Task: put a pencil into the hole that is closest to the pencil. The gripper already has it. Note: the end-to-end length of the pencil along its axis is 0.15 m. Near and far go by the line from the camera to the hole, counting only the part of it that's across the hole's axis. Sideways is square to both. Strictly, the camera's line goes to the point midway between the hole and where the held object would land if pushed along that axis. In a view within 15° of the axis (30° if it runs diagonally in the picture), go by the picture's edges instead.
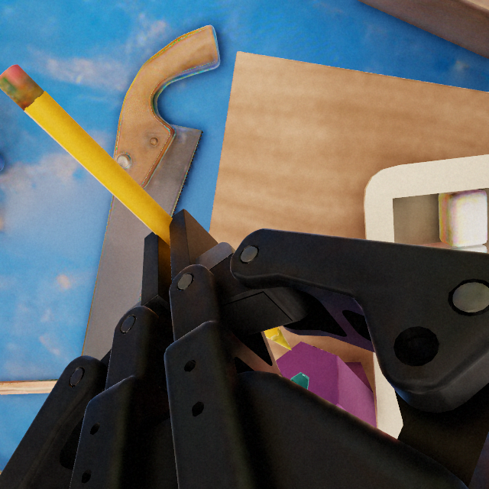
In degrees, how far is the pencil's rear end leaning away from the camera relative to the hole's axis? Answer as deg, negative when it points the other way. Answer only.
+2
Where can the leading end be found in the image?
(291, 349)
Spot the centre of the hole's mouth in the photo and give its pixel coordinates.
(299, 383)
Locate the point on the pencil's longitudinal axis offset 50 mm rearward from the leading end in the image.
(228, 289)
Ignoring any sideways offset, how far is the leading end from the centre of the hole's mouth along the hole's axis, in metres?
0.0158 m
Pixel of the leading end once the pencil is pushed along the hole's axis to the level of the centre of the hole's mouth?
(307, 364)
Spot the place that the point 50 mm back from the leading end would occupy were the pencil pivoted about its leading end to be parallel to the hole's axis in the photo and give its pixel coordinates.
(229, 292)
